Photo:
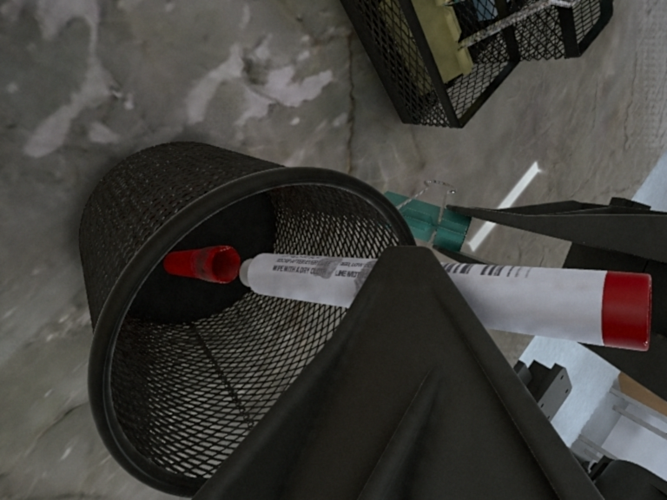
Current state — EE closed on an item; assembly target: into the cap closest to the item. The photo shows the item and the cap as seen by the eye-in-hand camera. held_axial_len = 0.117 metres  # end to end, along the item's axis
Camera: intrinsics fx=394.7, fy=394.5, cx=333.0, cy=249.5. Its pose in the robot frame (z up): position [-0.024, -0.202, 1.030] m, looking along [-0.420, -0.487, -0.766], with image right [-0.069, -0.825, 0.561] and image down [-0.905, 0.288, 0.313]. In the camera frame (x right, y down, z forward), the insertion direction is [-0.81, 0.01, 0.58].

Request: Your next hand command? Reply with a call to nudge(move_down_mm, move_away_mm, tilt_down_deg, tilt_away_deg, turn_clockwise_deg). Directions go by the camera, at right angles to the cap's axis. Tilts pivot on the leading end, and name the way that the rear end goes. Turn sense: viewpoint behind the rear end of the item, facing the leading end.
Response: nudge(-2.5, 0.3, -2, 5, 0)

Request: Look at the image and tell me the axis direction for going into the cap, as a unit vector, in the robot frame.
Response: [-0.19, 0.39, -0.90]

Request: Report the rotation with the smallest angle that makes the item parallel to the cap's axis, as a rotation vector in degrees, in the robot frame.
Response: [5, 0, -1]

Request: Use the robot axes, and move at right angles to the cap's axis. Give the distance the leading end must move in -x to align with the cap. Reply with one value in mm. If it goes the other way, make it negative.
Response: -2.0

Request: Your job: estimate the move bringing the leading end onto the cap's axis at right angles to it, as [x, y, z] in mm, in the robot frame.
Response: [2.0, -1.0, -0.9]

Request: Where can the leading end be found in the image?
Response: (237, 271)

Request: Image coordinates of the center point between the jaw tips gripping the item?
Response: (420, 264)

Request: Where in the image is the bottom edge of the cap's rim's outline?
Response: (225, 281)

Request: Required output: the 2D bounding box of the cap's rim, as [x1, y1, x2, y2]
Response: [212, 247, 239, 280]

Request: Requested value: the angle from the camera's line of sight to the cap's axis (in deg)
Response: 39°

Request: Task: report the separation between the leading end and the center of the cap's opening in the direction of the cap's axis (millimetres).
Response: 6.7 mm

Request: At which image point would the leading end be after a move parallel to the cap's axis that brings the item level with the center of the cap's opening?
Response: (225, 270)
